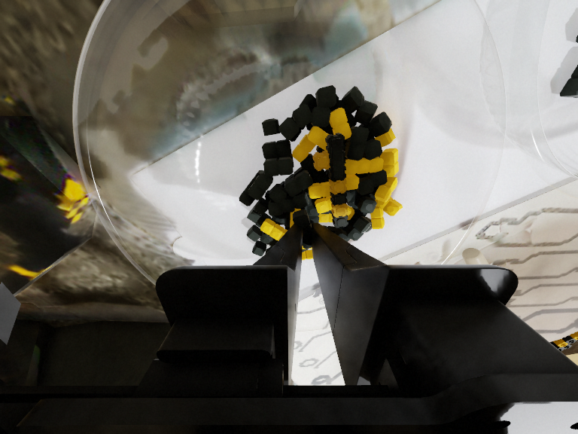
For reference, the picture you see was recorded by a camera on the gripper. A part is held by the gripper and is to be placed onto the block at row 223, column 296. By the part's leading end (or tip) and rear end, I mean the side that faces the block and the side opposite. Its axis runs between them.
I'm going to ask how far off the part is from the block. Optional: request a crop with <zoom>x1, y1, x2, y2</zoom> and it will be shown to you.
<zoom>250, 180, 350, 280</zoom>
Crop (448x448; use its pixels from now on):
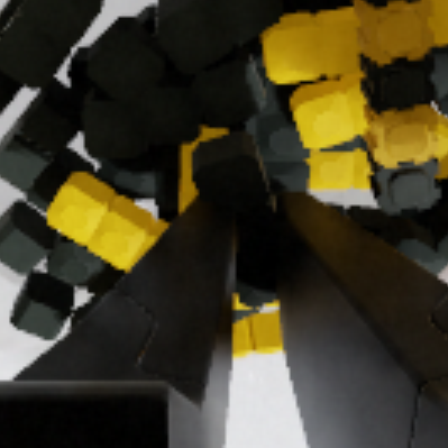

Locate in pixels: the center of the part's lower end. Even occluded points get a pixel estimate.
(244, 208)

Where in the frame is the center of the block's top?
(207, 192)

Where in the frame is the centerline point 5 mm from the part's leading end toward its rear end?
(247, 228)

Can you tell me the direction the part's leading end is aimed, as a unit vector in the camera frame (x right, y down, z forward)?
[0.00, -0.49, 0.87]

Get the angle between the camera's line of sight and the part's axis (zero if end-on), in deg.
32°

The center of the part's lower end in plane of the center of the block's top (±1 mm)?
no

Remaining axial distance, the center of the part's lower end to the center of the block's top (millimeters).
5 mm

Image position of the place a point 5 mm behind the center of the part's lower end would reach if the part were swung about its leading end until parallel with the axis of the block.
(247, 228)

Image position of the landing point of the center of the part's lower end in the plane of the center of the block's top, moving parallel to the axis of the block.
(241, 189)

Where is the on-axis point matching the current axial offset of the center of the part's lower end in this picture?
(208, 211)

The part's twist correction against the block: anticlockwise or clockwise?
The twist correction is clockwise.

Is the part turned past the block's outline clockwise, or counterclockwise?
counterclockwise

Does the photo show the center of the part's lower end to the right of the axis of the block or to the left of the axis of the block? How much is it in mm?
right, 5 mm

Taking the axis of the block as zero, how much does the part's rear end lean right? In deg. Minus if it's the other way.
0
